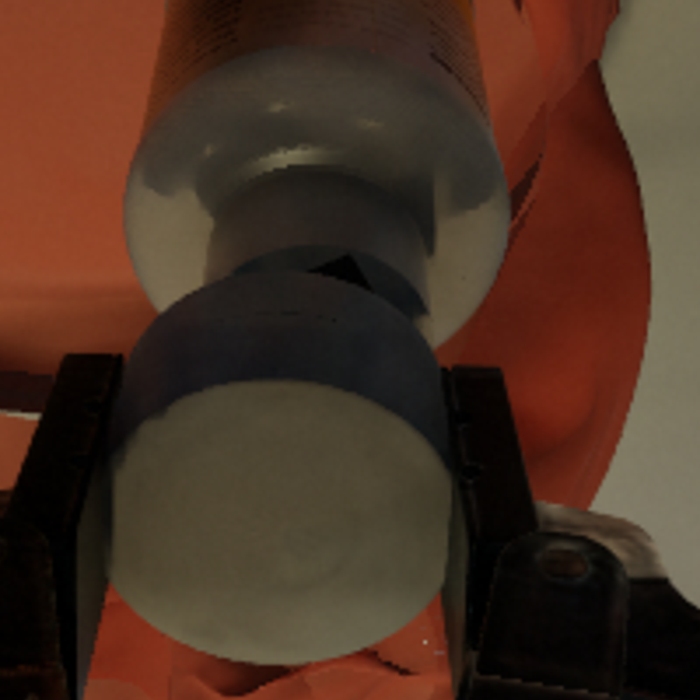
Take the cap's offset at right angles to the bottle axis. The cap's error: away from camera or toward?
Toward the camera.
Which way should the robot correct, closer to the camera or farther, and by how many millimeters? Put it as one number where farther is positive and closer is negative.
+8 mm
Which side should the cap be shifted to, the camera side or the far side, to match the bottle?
The far side, 8 mm.
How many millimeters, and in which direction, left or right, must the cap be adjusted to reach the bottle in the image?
4 mm, right
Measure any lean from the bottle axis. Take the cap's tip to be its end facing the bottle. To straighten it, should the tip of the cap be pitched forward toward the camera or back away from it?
The tip should be pitched forward toward the camera.
